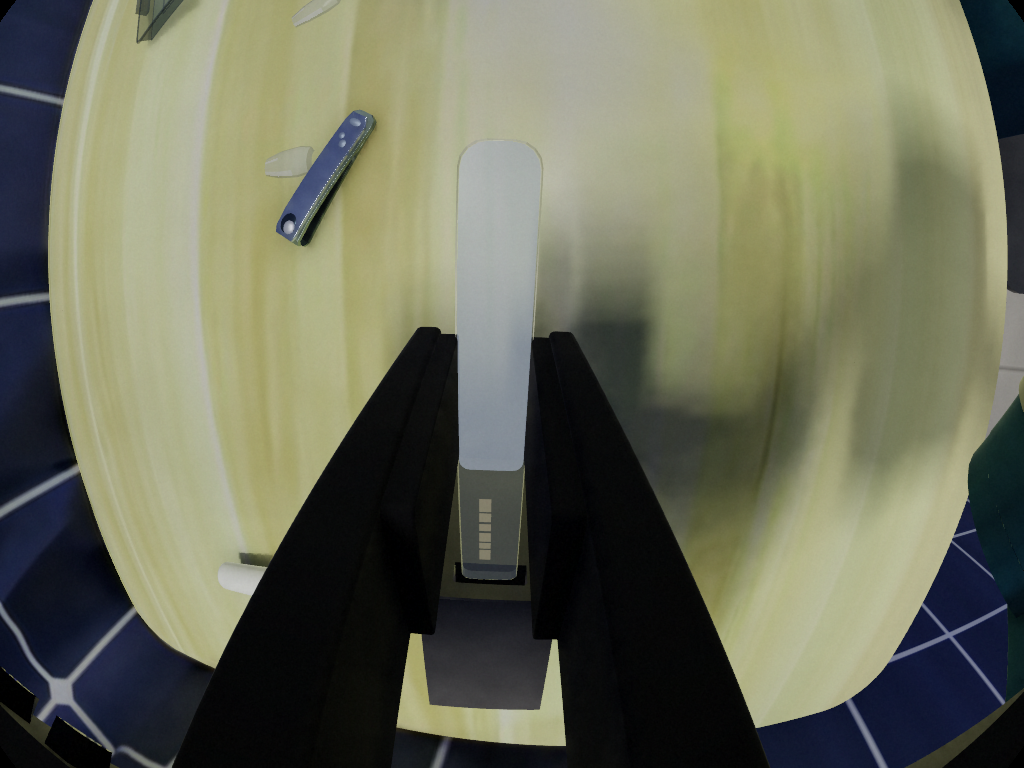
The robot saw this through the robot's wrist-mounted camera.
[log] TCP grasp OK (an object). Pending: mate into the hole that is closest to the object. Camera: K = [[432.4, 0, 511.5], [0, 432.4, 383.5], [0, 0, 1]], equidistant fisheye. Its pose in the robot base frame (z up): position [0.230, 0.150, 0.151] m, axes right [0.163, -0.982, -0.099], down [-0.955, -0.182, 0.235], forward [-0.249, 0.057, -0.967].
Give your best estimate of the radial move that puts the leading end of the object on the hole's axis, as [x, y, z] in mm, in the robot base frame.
[0.0, 0.0, -1.6]

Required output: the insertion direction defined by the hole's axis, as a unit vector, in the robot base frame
[-0.99, -0.11, 0.00]

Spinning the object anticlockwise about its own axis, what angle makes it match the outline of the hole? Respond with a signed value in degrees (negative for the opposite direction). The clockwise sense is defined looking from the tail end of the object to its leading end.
-1

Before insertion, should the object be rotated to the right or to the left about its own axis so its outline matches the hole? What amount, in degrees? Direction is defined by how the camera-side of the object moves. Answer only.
left, 1 degree

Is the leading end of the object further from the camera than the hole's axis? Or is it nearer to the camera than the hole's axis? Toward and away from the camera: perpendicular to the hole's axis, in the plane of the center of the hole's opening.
nearer

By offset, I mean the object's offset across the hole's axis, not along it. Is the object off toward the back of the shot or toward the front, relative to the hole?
Toward the front

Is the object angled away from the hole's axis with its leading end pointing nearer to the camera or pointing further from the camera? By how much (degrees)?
further, 11 degrees

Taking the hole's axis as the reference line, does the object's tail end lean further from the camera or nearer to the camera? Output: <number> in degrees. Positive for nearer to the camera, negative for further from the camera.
11

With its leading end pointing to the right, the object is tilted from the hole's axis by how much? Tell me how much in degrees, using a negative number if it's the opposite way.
1

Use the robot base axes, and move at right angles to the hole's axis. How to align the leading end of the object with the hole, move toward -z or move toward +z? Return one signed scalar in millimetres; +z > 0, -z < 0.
-2
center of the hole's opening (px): [490, 573]
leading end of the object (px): [489, 575]
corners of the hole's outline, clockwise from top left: [455, 562], [526, 565], [527, 585], [451, 581]
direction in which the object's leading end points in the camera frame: [-0.04, 0.91, 0.42]

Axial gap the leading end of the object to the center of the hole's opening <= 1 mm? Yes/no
yes
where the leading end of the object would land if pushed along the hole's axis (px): [489, 578]
